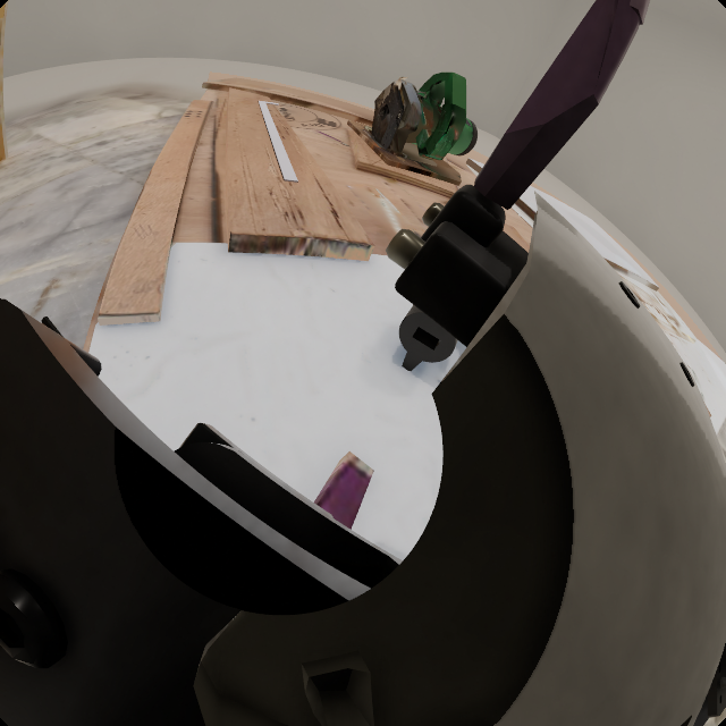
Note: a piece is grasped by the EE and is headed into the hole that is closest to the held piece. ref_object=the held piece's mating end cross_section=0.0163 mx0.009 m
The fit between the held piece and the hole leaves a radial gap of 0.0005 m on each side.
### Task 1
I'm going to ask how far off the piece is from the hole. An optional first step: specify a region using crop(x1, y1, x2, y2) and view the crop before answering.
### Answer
crop(230, 300, 560, 630)
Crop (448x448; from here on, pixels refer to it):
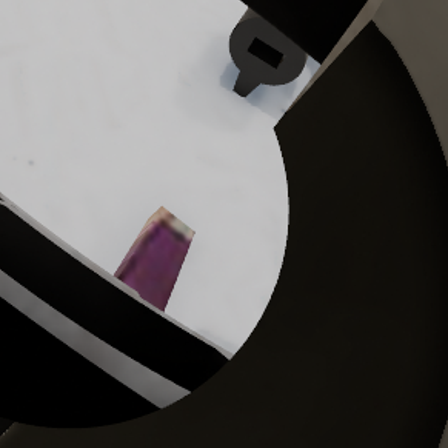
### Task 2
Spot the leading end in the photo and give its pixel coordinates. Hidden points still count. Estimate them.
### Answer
[171, 224]
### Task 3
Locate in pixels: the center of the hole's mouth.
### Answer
[266, 53]
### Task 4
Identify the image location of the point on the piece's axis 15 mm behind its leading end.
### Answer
[155, 257]
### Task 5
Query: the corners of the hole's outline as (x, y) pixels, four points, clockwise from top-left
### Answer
[255, 36], [286, 56], [276, 69], [246, 50]
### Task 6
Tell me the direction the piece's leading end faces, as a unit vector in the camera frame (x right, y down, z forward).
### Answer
[0.32, -0.46, 0.83]
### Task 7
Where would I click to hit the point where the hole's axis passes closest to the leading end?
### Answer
[170, 228]
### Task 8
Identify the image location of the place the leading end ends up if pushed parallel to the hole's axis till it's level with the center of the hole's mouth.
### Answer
[268, 48]
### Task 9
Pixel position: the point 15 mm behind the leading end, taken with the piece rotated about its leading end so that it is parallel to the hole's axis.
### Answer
[150, 260]
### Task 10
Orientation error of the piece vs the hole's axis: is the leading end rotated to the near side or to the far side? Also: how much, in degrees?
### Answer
12° to the far side
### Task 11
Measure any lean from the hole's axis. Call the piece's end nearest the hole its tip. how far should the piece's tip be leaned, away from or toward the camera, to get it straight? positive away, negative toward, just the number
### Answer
-12°
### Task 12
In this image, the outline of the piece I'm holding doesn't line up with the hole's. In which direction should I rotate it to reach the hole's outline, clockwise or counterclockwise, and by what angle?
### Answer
Counterclockwise, 8°.
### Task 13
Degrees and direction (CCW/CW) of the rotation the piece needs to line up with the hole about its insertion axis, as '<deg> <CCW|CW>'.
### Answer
8 CCW
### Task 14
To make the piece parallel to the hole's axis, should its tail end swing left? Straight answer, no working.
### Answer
yes
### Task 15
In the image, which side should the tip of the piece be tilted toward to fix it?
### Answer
Right
